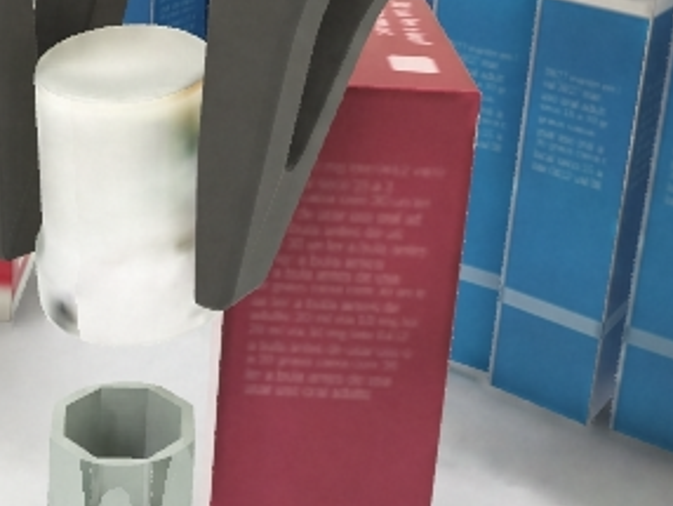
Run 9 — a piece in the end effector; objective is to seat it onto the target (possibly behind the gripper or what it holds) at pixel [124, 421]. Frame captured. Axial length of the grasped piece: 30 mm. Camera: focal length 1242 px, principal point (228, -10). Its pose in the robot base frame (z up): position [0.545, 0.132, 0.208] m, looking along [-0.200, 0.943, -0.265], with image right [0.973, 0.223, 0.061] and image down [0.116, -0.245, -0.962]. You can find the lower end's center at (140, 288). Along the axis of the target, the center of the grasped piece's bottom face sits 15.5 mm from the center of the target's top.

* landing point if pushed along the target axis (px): (134, 408)
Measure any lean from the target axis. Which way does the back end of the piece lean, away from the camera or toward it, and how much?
Toward the camera, 10 degrees.
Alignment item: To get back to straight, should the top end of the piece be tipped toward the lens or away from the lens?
The top end should be tipped 10° away from the lens.
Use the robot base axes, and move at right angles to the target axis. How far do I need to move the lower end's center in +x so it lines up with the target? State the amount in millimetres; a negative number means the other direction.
0
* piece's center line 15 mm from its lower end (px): (133, 178)
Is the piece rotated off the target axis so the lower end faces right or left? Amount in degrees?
right, 5 deg
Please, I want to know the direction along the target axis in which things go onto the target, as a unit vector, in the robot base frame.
[0.00, 0.00, -1.00]
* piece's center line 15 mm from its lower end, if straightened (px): (145, 166)
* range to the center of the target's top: 15.1 cm
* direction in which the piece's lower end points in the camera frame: [0.02, 0.90, 0.44]
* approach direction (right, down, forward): [-0.06, 0.96, 0.26]
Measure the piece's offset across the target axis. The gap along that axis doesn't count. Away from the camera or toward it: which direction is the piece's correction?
Toward the camera.
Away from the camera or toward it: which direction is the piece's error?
Away from the camera.
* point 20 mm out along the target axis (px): (131, 263)
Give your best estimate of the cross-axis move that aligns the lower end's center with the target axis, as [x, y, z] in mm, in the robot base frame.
[-0.4, -2.8, 0.0]
